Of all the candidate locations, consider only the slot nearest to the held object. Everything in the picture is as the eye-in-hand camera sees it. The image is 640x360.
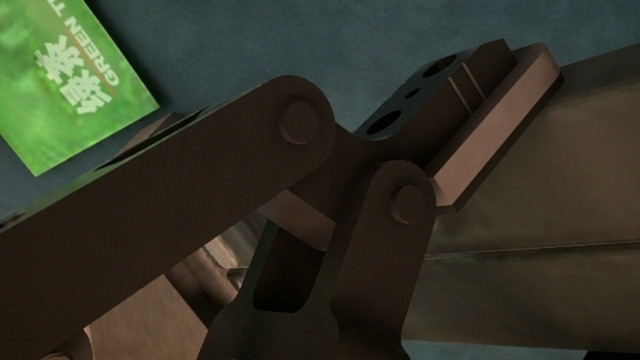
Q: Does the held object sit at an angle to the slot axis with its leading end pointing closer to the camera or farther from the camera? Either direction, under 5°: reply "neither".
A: neither

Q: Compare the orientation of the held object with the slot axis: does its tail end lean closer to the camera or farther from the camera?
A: closer

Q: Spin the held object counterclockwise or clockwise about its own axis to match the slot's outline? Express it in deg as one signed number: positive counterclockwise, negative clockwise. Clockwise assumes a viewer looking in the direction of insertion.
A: 0

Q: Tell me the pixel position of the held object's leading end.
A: (234, 258)

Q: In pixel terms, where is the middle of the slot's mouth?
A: (192, 274)

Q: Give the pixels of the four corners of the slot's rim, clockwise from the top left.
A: (126, 228), (161, 197), (252, 315), (223, 348)

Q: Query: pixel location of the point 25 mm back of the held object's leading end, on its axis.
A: (275, 254)

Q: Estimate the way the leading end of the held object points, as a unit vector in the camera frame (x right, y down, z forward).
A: [-0.60, 0.13, 0.79]

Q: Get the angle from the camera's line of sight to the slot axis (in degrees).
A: 29

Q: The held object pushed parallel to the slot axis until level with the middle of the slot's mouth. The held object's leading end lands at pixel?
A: (189, 262)
